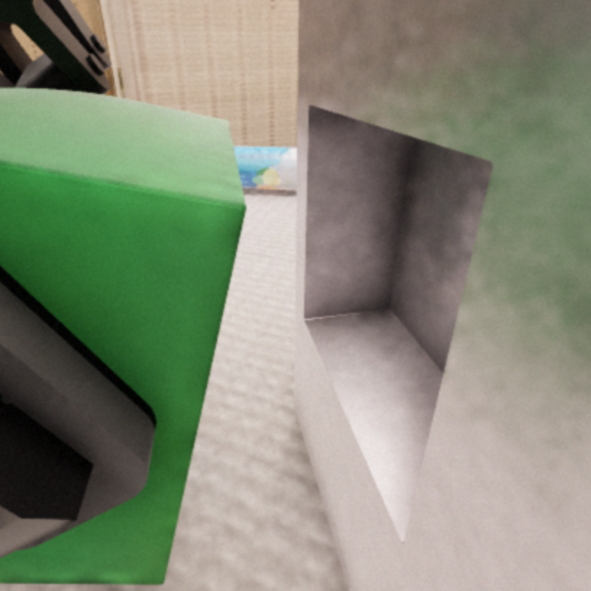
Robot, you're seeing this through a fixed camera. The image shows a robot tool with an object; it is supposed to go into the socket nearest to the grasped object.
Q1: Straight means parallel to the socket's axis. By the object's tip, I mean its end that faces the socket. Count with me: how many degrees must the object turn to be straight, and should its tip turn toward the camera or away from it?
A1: 5 degrees, toward the camera.
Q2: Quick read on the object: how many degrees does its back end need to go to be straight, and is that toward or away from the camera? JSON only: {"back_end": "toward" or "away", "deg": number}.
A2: {"back_end": "away", "deg": 5}
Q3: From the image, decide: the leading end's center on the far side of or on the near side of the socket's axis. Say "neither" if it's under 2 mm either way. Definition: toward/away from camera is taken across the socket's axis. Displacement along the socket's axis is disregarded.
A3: neither
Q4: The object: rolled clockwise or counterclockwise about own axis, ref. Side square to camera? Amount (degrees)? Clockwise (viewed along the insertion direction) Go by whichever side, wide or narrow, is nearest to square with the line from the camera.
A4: clockwise, 34°
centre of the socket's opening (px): [347, 283]
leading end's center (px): [203, 304]
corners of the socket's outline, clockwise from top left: [308, 104], [493, 162], [403, 545], [303, 319]
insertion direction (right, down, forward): [0.99, -0.10, 0.11]
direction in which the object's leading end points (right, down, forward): [0.97, 0.16, 0.16]
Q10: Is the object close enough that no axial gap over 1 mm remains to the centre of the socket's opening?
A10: no
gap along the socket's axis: 29.7 mm
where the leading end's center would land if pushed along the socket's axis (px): [347, 288]
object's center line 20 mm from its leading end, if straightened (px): [98, 316]
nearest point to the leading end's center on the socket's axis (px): [202, 299]
